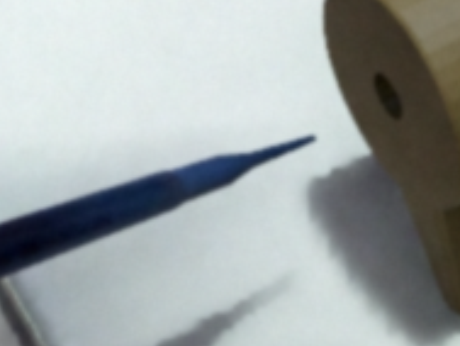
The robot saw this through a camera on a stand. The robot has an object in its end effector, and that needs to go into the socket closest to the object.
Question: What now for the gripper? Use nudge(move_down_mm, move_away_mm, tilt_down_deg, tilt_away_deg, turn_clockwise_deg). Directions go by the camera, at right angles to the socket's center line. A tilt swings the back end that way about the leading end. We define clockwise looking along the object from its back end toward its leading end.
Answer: nudge(-0.7, -6.9, 5, 17, 0)
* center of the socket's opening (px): (388, 96)
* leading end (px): (314, 137)
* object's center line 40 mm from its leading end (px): (87, 219)
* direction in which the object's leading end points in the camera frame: [0.85, -0.30, 0.43]
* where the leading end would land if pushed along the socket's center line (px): (375, 107)
